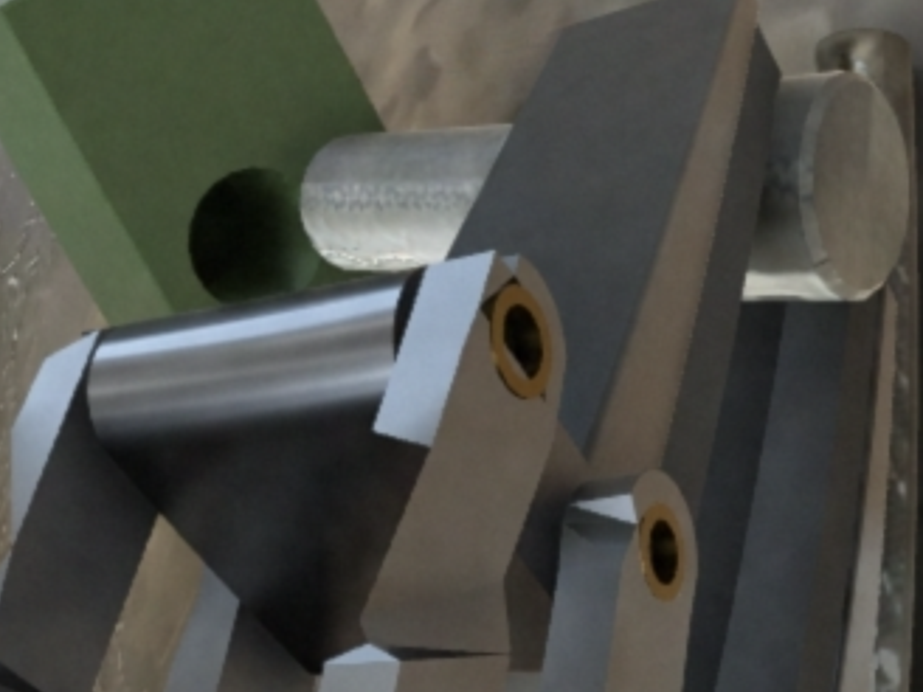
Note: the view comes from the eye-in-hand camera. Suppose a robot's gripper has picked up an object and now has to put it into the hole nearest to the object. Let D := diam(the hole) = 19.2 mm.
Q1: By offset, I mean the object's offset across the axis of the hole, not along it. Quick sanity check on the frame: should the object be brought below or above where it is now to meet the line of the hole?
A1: Below
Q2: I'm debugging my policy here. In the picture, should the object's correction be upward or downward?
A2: Downward
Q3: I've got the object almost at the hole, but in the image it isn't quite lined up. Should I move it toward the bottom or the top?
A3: bottom
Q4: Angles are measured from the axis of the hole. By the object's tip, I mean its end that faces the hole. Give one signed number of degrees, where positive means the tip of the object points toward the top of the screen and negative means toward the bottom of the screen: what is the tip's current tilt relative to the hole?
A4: -5
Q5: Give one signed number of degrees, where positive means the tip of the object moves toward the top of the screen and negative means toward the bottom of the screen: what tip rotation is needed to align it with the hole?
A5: 5
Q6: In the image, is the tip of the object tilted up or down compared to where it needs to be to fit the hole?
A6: down
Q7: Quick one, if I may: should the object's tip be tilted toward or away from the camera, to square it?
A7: Away
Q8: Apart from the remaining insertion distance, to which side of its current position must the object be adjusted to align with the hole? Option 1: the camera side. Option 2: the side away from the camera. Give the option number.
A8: 1
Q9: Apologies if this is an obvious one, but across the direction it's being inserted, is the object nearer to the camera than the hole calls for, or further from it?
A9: further
